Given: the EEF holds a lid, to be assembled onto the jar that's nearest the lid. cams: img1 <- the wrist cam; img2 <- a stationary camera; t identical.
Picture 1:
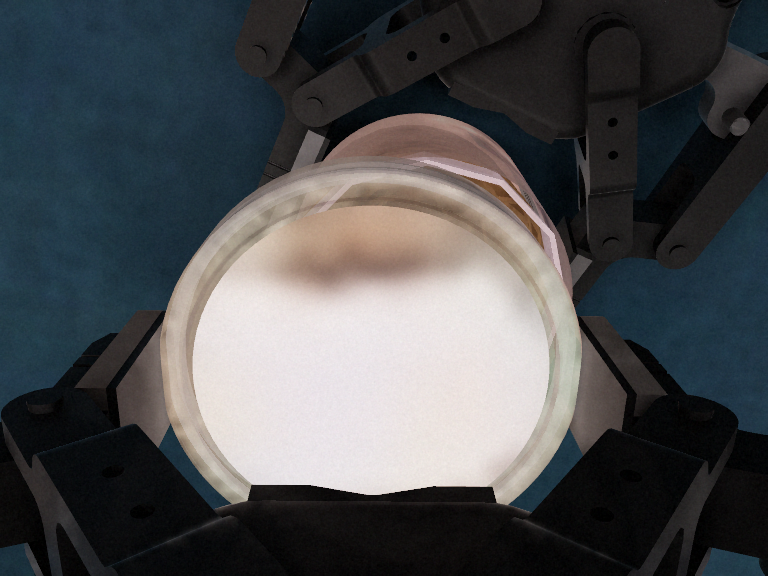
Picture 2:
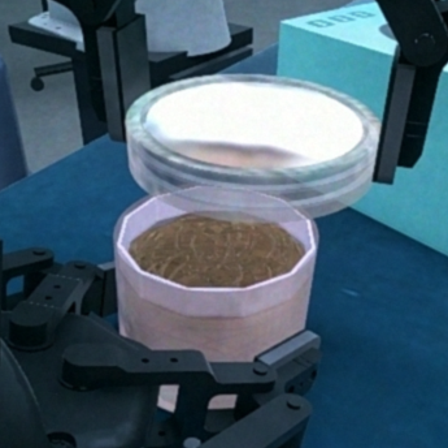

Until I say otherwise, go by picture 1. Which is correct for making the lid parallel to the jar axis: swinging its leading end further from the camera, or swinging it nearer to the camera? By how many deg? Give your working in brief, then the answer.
Leading end at (371, 348)
10 mm back along its center line: (371, 370)
If it were straight, that would be at (372, 370)
The difference has a component of 0.8 px nearer to the camera
At about 4.38 px/mm, that's 0.8 / 4.38 = 0.2 mm
Its back end leans asin(0.2 / 10) = 1° that way, so its leading end points further from the camera
Answer: 1° nearer
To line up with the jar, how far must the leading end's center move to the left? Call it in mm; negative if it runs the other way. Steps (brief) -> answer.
Leading end at (371, 348), jar at (418, 304)
Gap along the axis ≈ 34.2 mm
Pushed straight on, it lands at (370, 289)
Its miss has a component of 46.6 px to the left
Scale that way ≈ 3.82 px/mm
Offset = 46.6 / 3.82 = 12.2 mm
Answer: -12.2
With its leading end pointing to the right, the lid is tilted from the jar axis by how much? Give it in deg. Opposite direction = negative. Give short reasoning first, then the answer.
Leading end at (371, 348)
10 mm back along its center line: (371, 370)
If it were straight, that would be at (372, 370)
The difference has a component of 0.4 px to the left
At about 4.93 px/mm, that's 0.4 / 4.93 = 0.1 mm
Its back end leans asin(0.1 / 10) = 1° that way, so its leading end points to the right
Answer: 1
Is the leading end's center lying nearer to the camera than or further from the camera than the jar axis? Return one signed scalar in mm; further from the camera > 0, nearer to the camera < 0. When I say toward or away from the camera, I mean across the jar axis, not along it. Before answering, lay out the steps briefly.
Picture 1: leading end at (371, 348), jar at (418, 304)
Picture 2: leading end at (253, 158), jar at (220, 232)
Let g be the gap along the axis, d the offset away from picture 1's camera, and s the offset to the right in picture 1
s ≈ -12.2 mm
In picture 1 it looks 7.7 mm out along the axis: 0.4 g + 0.92 d + 0.08 s = 7.7
In picture 2 it looks 25.2 mm out along the axis: 0.85 g + 0.52 d + 0.09 s = 25.2
Solving: g = 34.3 mm, d = -5.5 mm
Answer: -5.5
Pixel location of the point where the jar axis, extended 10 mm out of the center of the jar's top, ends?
(421, 319)
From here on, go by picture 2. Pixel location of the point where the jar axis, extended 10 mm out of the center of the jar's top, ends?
(220, 209)
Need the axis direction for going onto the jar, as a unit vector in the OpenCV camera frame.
[-0.05, 0.80, 0.60]
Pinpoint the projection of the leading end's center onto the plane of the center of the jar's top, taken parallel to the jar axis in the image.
(250, 242)
